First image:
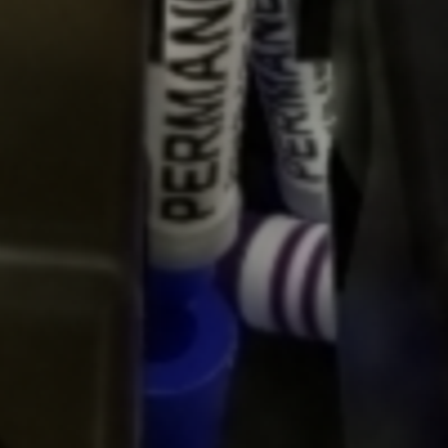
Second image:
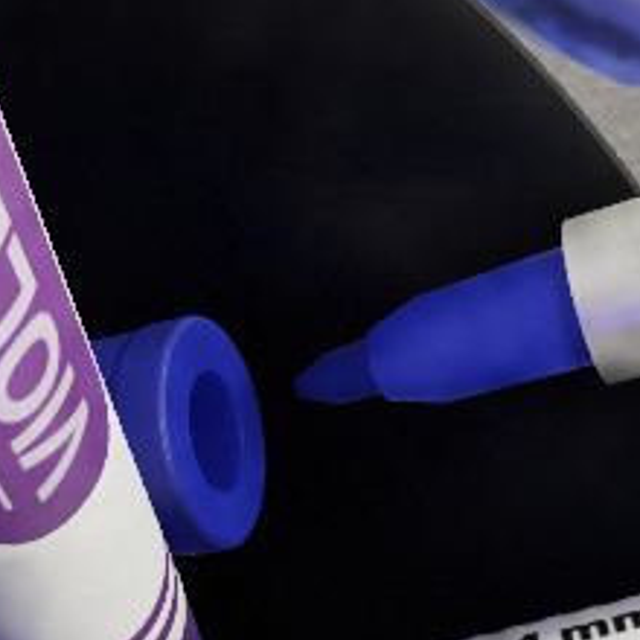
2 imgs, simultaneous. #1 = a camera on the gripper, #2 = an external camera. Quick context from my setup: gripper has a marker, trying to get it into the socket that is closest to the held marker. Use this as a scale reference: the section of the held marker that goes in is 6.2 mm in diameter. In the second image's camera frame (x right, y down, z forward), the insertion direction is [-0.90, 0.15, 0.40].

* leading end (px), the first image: (172, 309)
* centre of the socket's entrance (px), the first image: (153, 328)
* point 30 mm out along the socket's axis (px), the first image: (164, 190)
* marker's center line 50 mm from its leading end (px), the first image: (187, 87)
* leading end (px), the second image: (297, 389)
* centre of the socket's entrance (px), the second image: (217, 431)
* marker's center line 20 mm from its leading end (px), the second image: (547, 316)
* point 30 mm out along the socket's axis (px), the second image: (588, 368)
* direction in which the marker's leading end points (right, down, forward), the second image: [-0.89, 0.24, 0.39]
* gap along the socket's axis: 8.1 mm
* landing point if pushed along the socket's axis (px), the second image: (203, 406)
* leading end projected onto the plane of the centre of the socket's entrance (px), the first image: (169, 343)

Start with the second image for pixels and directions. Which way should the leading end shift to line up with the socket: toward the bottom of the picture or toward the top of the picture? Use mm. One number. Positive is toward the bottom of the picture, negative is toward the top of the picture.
2.2

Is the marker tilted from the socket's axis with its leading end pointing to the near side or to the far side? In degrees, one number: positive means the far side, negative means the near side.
-1

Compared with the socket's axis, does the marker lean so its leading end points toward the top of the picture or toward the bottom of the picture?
down

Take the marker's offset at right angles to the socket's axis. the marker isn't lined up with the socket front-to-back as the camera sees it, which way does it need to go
back, away from the camera

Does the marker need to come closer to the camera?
No.

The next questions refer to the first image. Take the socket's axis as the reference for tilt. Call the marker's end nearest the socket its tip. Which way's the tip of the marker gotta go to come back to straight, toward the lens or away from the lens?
Toward
